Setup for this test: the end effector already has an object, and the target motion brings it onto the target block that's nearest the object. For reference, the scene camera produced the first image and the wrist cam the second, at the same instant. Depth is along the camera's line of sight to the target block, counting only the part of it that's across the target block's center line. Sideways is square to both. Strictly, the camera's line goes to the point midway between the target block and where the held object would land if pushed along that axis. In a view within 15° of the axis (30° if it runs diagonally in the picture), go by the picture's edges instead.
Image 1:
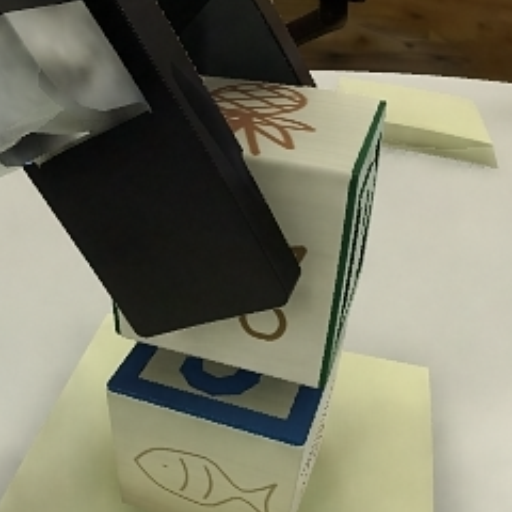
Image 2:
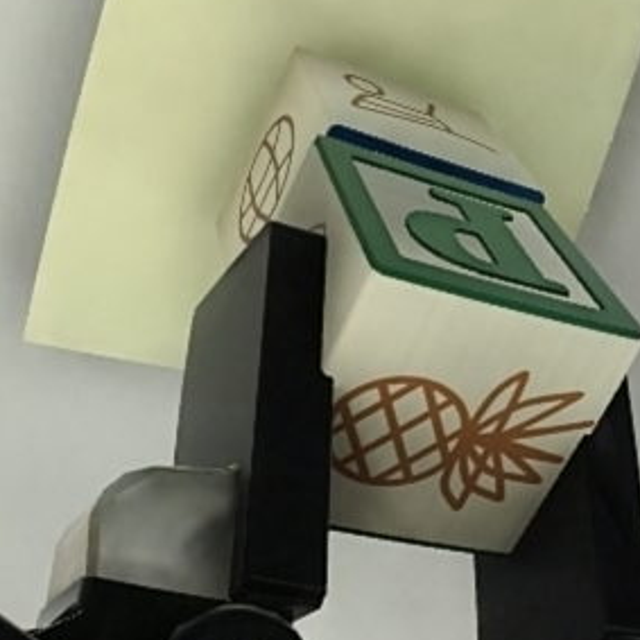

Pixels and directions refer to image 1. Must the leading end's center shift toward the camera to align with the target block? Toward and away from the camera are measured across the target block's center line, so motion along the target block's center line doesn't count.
Yes

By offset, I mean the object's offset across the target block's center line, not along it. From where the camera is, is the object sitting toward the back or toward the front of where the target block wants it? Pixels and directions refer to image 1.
back

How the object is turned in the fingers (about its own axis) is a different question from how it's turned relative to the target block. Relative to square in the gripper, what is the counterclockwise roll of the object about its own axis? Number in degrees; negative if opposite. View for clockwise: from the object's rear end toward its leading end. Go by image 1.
0

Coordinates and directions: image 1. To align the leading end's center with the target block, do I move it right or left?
Left

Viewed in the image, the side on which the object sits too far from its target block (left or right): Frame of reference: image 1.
Right

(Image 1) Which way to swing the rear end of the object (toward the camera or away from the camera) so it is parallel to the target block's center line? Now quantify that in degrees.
Away, 1°

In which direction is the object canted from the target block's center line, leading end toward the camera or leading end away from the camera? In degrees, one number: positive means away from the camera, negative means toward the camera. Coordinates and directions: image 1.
1

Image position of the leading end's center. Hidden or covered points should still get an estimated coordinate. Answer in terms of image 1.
[249, 301]

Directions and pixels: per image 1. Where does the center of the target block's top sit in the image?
[235, 349]

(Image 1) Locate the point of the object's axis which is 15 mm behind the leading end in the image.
[253, 212]

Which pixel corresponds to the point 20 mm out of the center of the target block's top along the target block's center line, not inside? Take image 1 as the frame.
[241, 232]

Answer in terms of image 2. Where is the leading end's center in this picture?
[380, 279]

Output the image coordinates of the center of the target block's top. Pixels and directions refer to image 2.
[394, 265]

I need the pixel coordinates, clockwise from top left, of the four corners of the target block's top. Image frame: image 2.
[332, 122], [549, 193], [448, 386], [236, 332]

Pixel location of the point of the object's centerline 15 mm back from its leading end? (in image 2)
[413, 349]

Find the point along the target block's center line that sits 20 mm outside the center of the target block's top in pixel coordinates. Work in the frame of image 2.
[437, 353]

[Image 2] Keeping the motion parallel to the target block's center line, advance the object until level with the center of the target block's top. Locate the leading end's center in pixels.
[368, 253]

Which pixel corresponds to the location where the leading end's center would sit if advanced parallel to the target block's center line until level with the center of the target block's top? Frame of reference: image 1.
[246, 335]

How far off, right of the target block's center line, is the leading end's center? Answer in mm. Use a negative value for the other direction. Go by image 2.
-2.2

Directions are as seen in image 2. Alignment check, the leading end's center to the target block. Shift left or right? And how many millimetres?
Right, 2.2 mm
